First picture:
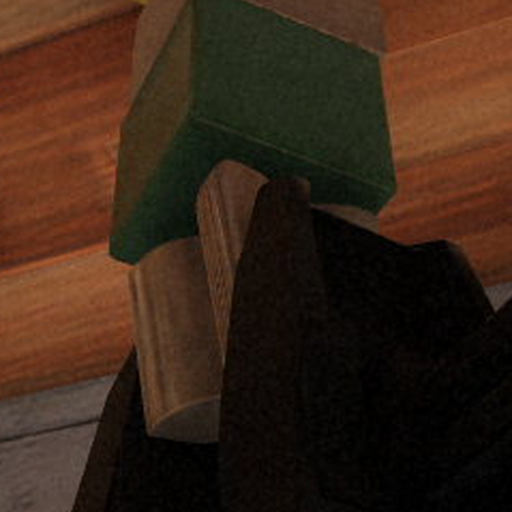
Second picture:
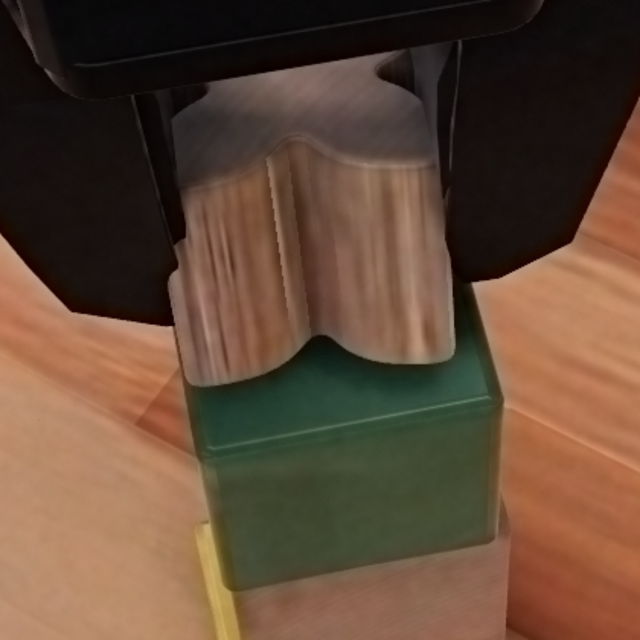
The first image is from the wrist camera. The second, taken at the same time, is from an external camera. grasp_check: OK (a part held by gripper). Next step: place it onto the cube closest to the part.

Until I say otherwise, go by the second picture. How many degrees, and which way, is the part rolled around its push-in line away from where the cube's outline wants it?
7° clockwise.
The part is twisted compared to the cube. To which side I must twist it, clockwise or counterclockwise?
Counterclockwise
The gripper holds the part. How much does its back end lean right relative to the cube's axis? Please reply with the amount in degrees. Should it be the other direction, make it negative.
-1
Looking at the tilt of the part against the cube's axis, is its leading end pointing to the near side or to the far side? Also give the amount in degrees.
10° to the near side
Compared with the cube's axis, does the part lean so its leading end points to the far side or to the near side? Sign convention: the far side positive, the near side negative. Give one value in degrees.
-10
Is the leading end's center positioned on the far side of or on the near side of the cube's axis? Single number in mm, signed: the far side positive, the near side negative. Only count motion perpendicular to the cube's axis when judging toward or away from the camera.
-0.1
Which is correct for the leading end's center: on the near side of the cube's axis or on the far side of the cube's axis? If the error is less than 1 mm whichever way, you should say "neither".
neither
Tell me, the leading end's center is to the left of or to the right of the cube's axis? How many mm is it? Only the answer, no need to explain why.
0.5 mm left
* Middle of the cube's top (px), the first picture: (247, 227)
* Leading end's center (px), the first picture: (249, 244)
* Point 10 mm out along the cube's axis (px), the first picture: (248, 283)
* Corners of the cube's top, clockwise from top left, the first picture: (191, 110), (403, 189), (293, 323), (103, 261)
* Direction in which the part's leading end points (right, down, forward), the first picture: [-0.12, -0.79, 0.61]
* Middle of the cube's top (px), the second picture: (322, 301)
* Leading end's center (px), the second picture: (315, 281)
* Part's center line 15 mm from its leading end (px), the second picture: (301, 161)
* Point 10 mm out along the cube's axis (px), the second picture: (317, 239)
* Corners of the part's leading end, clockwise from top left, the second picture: (182, 205), (435, 179), (462, 364), (186, 391)
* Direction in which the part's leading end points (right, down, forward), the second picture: [0.09, 0.67, 0.74]
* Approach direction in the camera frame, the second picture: [0.06, 0.53, 0.84]
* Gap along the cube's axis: 3.6 mm
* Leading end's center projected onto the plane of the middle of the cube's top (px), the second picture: (317, 302)
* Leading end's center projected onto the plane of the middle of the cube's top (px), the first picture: (248, 224)
